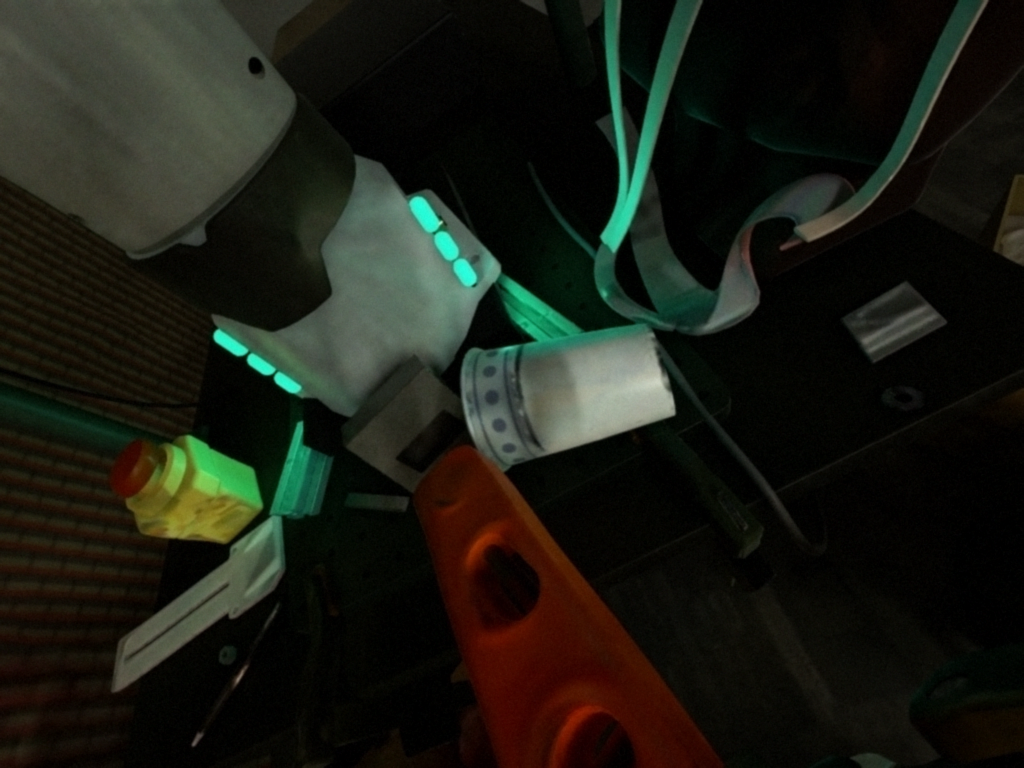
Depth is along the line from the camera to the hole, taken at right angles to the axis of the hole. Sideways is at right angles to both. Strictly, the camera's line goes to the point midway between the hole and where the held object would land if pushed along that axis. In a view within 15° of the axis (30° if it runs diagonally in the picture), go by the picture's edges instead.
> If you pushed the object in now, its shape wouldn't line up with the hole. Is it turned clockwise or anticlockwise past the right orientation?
It's turned clockwise past it.
